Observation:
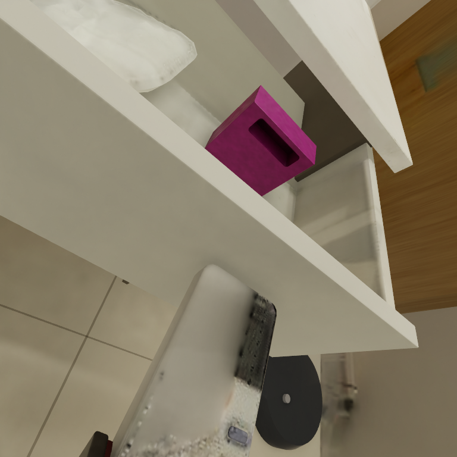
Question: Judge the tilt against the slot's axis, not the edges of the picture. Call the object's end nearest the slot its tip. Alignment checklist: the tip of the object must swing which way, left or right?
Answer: left
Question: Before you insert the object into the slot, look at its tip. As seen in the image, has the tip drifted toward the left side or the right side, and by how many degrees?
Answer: The right side, 3.5 degrees
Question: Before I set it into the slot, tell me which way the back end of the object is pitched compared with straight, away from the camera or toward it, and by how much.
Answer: Toward the camera by 4.7°
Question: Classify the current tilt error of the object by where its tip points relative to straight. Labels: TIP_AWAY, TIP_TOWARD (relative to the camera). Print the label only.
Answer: TIP_AWAY
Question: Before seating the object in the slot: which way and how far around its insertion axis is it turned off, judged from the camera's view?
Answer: counterclockwise 8.8°
